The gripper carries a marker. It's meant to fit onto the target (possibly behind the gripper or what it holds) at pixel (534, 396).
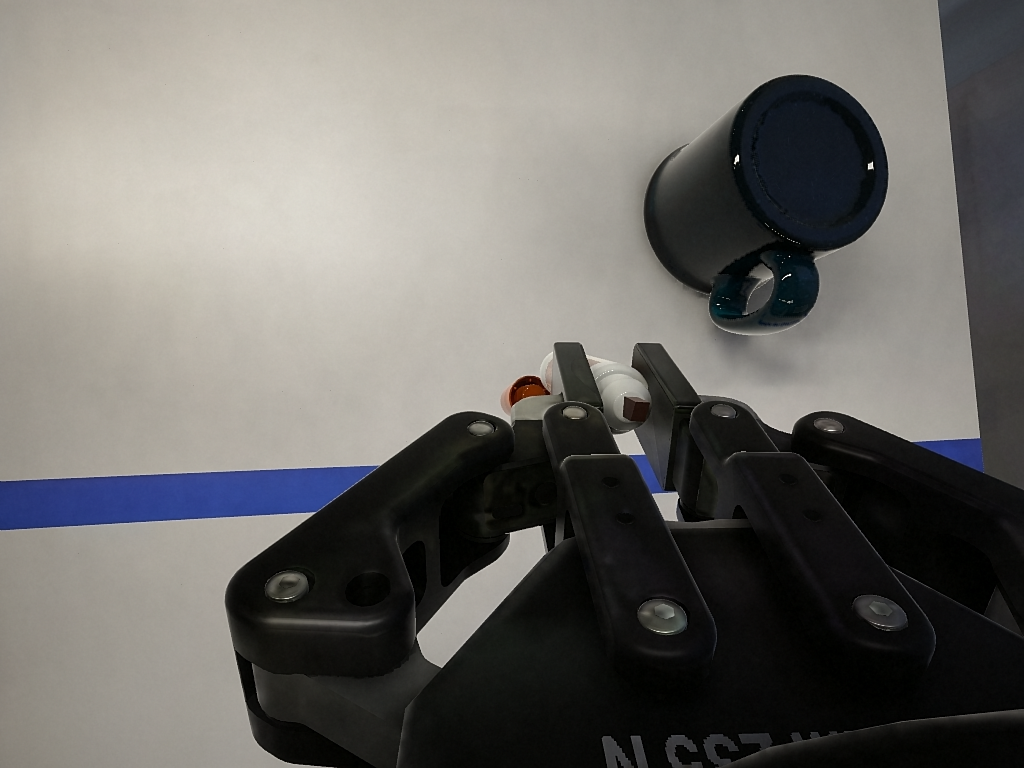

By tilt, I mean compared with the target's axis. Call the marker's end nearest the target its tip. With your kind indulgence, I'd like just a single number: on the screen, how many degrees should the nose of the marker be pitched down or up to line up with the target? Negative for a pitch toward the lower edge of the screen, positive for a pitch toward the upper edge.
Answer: -7°

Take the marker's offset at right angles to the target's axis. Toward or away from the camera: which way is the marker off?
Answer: Away from the camera

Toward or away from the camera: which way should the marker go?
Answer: Toward the camera

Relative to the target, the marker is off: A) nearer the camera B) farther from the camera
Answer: B

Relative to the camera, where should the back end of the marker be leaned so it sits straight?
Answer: Away from the camera

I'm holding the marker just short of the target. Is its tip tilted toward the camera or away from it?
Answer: Away from the camera.

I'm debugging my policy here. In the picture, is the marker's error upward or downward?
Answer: Upward
